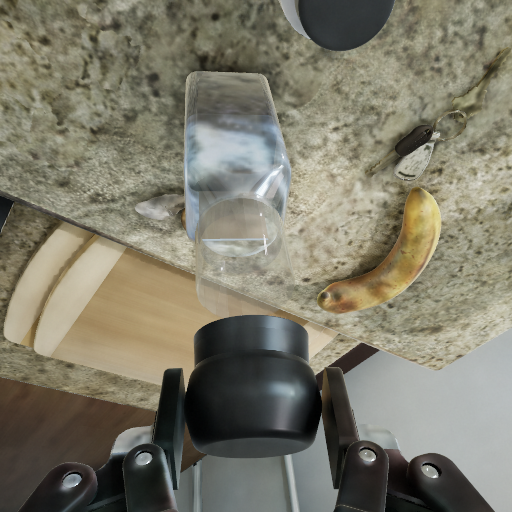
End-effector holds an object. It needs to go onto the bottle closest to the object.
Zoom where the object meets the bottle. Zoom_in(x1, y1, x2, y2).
zoom_in(100, 200, 390, 490)
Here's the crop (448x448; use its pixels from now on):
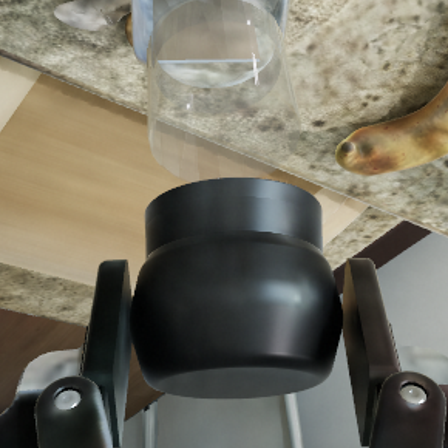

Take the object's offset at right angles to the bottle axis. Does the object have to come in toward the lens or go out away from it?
in

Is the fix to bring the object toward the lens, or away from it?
Toward the lens, 5 mm.

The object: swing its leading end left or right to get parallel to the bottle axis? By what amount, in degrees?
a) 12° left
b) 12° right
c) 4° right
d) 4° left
d

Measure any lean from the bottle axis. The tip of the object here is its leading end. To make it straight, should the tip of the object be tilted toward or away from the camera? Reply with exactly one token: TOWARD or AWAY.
AWAY
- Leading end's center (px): [233, 215]
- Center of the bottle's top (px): [225, 141]
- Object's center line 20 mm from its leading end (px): [235, 289]
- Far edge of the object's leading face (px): [238, 247]
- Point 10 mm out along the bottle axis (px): [228, 168]
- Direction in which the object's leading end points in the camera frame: [-0.03, -0.83, 0.55]
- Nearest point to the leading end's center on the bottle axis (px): [232, 203]
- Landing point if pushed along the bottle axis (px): [226, 153]
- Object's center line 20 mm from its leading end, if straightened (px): [240, 282]
